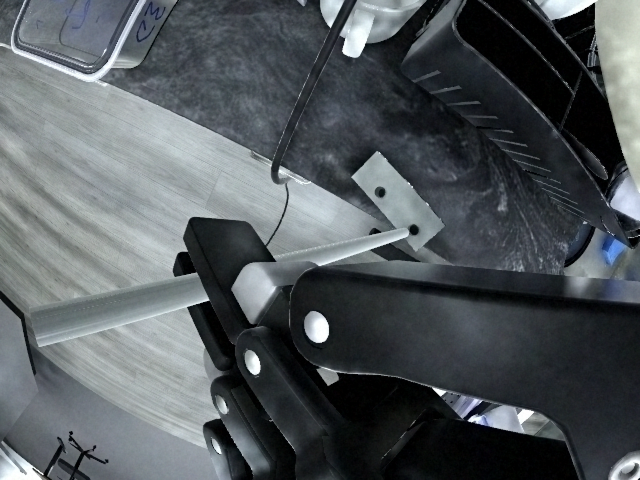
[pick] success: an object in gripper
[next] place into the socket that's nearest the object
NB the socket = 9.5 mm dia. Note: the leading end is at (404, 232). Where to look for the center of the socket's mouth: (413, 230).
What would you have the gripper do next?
Swing the object's tail end 7° right and 2° up in the image, pivoting on its leading end. Move the object 6.5 mm right and 2.0 mm up in the image. Then push it straight in.

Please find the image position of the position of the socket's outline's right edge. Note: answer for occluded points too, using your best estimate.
(418, 230)

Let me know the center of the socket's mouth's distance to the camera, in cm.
23.4 cm

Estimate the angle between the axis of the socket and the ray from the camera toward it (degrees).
7°

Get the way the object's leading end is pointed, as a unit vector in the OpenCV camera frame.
[0.54, -0.10, 0.84]

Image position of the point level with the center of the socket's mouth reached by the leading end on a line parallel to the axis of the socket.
(405, 232)

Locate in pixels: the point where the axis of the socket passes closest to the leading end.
(412, 230)

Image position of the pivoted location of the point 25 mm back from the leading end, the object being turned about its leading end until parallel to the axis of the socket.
(399, 233)
